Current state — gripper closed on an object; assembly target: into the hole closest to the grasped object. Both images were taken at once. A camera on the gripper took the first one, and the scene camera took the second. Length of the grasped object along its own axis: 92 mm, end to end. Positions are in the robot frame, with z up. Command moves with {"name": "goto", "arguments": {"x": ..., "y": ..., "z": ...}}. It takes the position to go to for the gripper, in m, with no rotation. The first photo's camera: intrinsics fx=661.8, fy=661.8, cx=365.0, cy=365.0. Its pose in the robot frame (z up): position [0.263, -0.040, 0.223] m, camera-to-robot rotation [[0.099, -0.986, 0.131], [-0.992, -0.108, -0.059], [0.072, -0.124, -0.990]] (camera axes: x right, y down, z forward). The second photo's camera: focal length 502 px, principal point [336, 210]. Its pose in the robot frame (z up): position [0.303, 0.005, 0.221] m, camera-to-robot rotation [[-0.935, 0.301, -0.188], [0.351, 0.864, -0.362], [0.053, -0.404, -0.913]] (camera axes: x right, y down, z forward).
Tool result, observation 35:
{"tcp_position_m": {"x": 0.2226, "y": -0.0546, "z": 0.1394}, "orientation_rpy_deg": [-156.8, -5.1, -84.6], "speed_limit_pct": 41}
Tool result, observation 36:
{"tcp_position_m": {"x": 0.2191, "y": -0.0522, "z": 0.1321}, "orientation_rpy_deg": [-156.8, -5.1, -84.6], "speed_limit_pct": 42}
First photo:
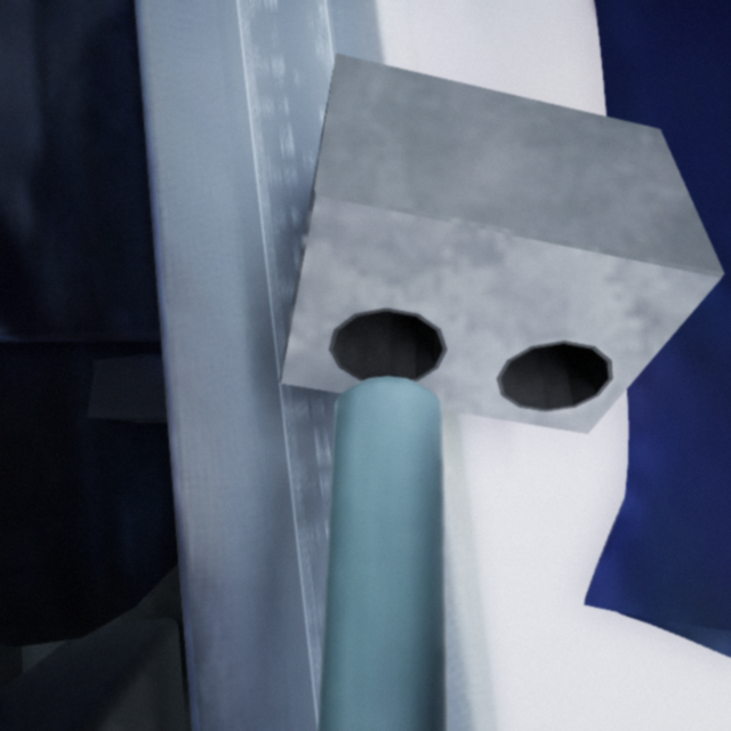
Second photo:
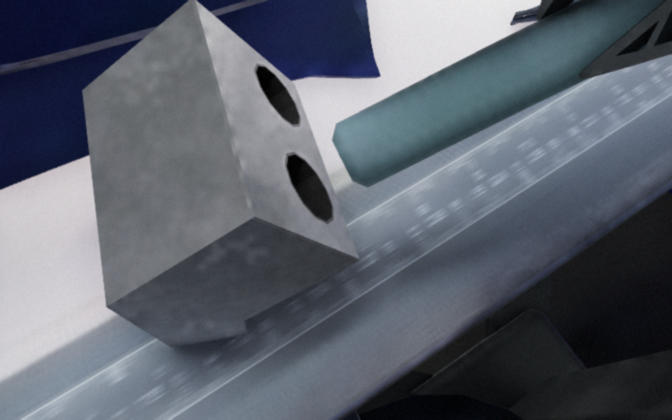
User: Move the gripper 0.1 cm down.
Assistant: {"name": "goto", "arguments": {"x": 0.2191, "y": -0.0522, "z": 0.1311}}
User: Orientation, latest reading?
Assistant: [-156.8, -5.1, -84.6]
